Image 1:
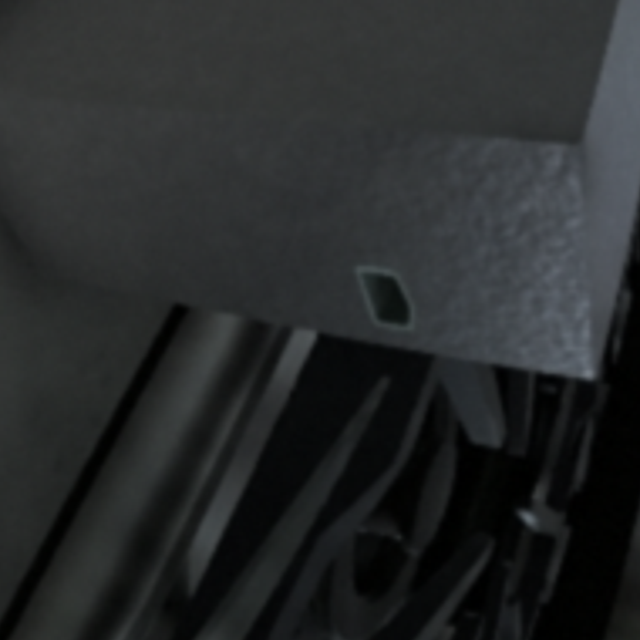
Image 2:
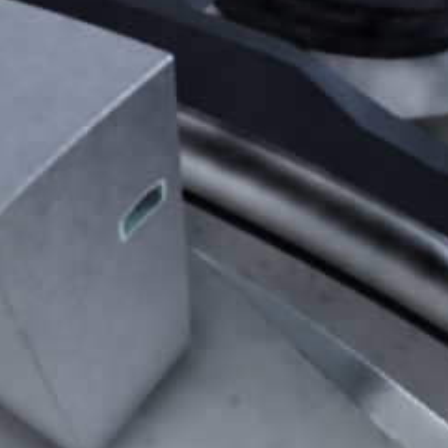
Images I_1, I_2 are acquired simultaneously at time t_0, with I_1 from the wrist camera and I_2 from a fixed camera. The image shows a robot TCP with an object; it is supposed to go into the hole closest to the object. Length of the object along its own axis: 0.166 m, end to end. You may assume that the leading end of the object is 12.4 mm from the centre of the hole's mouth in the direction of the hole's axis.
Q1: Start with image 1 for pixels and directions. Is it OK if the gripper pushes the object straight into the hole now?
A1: No. Swing the object's rear end 6.8 degrees right, pivoting on its leading end. Shift the object 2.9 mm left and 7.1 mm away from the camera. Then slide it straight in.
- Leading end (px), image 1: x=386, y=377
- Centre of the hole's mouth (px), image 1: x=388, y=300
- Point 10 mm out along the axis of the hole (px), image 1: x=355, y=375
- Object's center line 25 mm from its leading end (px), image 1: x=249, y=601
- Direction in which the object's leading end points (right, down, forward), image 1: [0.47, -0.62, 0.63]
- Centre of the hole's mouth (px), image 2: x=142, y=208
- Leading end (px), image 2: x=190, y=248
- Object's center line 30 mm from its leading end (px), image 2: x=378, y=392
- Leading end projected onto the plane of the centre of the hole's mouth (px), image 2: x=115, y=207
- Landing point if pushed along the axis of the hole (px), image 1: x=428, y=276
